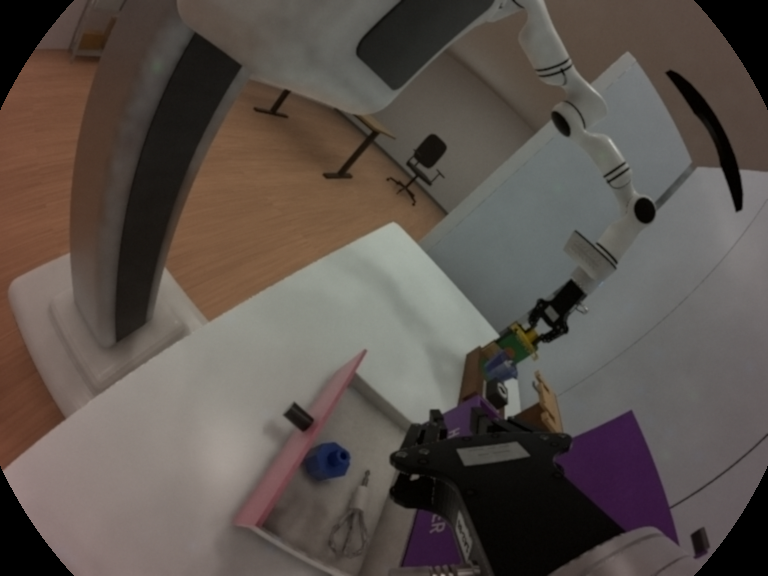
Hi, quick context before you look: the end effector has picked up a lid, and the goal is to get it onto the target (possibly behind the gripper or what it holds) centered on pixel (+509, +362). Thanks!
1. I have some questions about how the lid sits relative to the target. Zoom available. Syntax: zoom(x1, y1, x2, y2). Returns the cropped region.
zoom(470, 290, 570, 390)
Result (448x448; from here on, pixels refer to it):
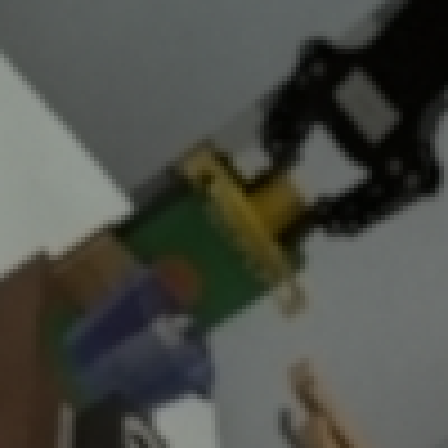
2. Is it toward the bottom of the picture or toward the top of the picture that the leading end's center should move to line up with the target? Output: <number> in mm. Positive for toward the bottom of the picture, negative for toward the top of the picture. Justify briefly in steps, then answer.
Leading end at (235,241), target at (176,326)
Gap along the axis ≈ 44.2 mm
Pushed straight on, it lands at (157,293)
Its miss has a component of 37.9 px toward the top of the picture
Scale that way ≈ 2.11 px/mm
Offset = 37.9 / 2.11 = 18.0 mm
=> 18.0
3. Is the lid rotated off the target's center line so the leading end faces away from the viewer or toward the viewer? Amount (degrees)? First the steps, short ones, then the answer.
If it were straight, the lid would be seen about 78° from end-on
It's seen about 92° from end-on
Its tail end leans 92 - 78 = 14° away from the viewer, so its leading end points toward the viewer
=> 14° toward
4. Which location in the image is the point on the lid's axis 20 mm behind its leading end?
(271,216)
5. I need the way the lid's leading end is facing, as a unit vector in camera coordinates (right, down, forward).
[-0.78, 0.58, 0.23]
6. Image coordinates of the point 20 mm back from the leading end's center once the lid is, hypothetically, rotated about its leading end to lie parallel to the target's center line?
(271,217)
